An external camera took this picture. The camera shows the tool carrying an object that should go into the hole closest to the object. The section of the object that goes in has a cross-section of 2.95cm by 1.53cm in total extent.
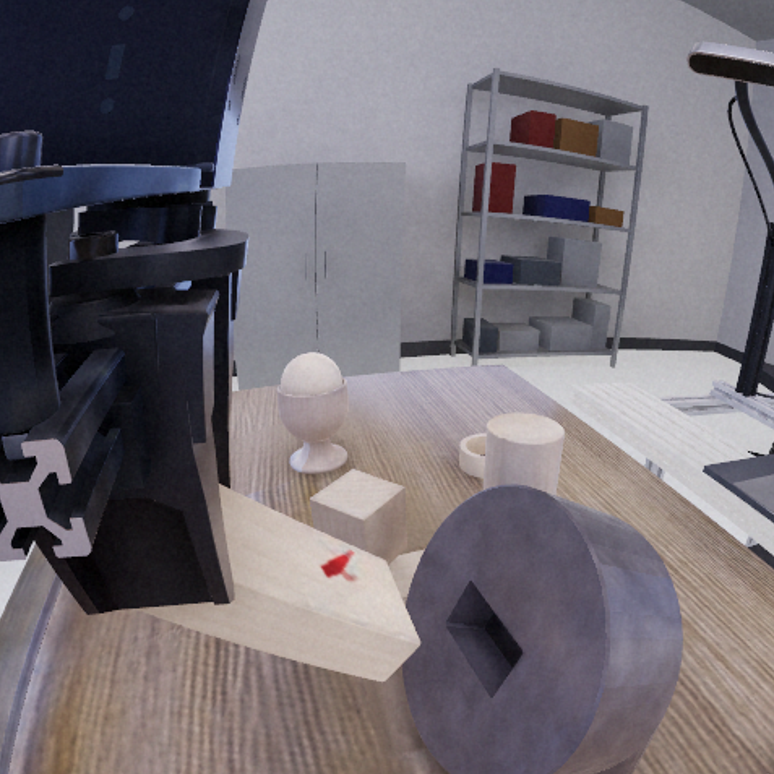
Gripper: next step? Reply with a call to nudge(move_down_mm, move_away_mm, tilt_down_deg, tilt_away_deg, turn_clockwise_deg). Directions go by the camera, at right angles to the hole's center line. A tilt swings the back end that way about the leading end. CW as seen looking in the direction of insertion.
nudge(2.3, 2.2, 9, 9, -5)
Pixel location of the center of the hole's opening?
(480, 637)
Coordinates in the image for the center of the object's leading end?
(385, 619)
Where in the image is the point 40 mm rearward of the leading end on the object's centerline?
(239, 567)
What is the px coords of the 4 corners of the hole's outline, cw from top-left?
(470, 579), (524, 652), (491, 699), (444, 624)
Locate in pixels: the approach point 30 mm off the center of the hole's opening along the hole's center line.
(389, 628)
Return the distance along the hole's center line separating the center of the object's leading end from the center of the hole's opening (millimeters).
32.5 mm
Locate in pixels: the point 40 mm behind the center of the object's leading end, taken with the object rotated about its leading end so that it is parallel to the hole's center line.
(226, 595)
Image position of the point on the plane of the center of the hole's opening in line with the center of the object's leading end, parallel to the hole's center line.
(485, 629)
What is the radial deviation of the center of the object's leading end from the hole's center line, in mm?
3.2 mm
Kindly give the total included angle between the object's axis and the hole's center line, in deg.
12°
